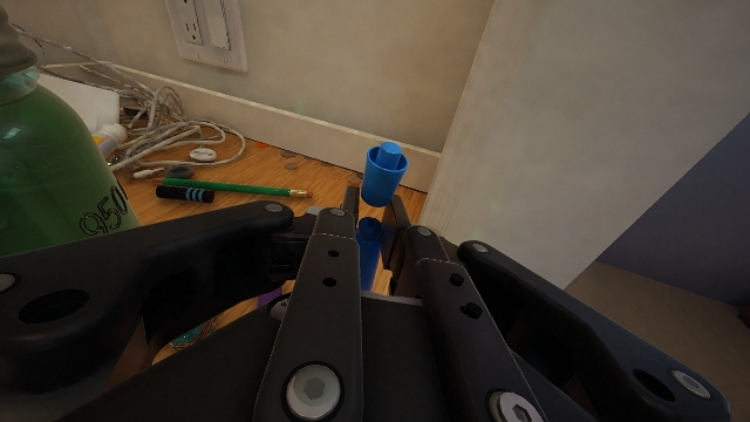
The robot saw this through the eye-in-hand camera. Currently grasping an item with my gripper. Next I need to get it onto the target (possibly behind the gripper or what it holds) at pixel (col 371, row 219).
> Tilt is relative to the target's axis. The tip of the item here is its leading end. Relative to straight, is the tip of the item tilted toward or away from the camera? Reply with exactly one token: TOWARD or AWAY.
AWAY
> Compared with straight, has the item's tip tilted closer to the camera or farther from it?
Farther from the camera.
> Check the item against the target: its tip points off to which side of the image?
Left
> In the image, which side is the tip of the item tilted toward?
Left
